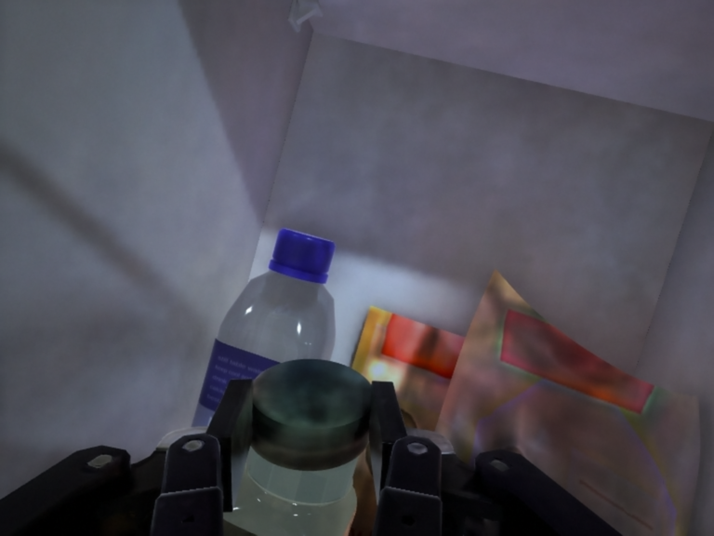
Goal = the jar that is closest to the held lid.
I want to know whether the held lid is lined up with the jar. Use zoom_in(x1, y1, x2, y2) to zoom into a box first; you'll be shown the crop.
zoom_in(190, 300, 400, 510)
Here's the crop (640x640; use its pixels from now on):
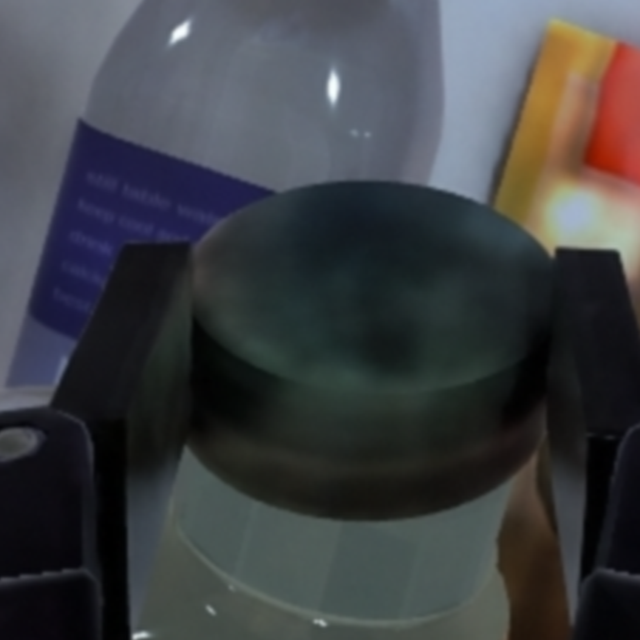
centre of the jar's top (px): (357, 430)
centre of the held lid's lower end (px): (365, 388)
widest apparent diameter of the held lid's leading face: 379 px
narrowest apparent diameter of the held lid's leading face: 238 px
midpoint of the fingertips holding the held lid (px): (371, 328)
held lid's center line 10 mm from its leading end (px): (371, 314)
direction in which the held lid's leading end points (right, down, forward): [-0.10, 0.95, 0.28]
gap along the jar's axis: 6.2 mm
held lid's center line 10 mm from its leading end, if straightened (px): (387, 308)
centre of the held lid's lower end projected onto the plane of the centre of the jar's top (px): (351, 437)

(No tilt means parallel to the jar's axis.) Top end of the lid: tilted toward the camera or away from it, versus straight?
Toward

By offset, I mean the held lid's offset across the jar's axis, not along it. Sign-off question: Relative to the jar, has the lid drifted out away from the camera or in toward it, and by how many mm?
In toward the camera, 2.3 mm

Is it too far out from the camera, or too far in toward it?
Too far in toward the camera, 2.3 mm.
